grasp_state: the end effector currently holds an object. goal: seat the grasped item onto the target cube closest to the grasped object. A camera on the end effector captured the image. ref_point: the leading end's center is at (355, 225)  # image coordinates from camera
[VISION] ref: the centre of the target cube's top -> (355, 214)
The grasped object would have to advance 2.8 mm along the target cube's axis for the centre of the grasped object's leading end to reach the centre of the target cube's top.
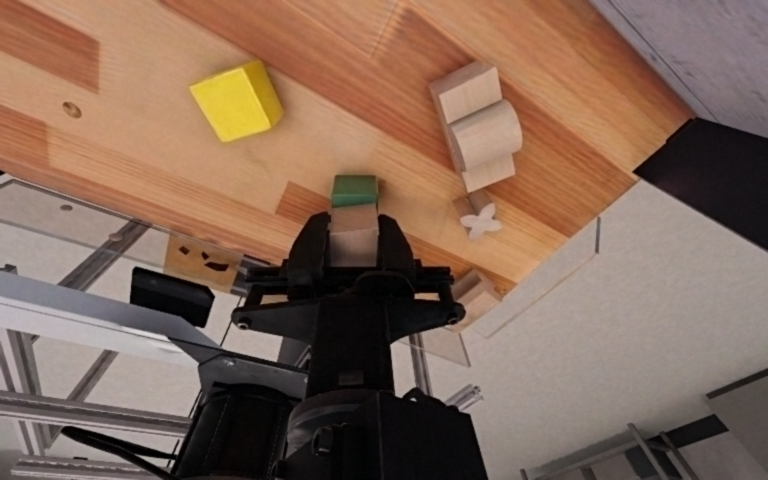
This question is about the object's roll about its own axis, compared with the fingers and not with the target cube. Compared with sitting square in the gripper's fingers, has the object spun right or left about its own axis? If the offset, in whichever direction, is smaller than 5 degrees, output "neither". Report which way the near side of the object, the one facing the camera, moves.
Left
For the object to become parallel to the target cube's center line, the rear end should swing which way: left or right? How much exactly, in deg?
1 degree left
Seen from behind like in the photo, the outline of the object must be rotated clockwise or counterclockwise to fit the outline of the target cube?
clockwise
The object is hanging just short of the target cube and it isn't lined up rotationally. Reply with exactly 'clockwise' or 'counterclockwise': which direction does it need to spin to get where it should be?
clockwise
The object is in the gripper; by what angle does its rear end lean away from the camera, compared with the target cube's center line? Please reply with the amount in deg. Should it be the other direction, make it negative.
-2
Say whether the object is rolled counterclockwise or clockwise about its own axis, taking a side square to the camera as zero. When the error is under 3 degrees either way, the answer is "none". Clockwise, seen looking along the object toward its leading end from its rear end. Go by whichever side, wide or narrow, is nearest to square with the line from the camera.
Counterclockwise
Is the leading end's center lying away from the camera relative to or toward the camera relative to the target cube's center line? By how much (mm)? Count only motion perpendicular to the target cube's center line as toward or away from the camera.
6.2 mm away
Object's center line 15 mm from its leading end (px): (354, 238)
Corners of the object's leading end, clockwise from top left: (327, 208), (375, 202), (380, 240), (336, 246)
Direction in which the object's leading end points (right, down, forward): [-0.08, -0.57, 0.82]
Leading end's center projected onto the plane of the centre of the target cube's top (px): (355, 222)
